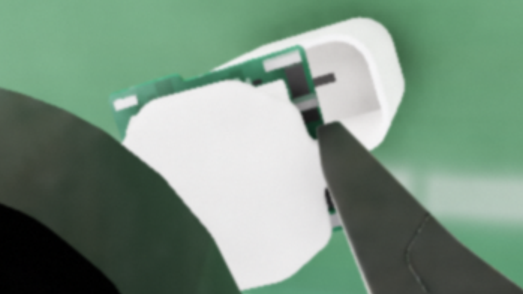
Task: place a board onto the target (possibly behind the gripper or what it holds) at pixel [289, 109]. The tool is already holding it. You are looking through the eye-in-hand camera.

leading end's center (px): (233, 166)
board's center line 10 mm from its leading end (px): (229, 189)
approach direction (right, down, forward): [0.29, -0.19, 0.94]
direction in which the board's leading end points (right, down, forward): [0.07, -0.31, 0.95]
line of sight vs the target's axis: 17°
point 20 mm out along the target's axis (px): (267, 129)
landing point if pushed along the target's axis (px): (280, 122)
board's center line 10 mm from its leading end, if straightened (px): (216, 182)
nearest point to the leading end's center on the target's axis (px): (244, 150)

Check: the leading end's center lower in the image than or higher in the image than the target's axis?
lower

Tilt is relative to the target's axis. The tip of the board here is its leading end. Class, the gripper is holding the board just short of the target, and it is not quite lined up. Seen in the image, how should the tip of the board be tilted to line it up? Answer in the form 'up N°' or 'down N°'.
down 7°

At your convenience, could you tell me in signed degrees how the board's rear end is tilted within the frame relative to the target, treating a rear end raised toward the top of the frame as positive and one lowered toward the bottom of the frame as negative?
-7°

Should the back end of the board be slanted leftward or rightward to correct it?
It should be slanted leftward.

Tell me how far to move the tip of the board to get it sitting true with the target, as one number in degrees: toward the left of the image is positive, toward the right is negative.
-13°
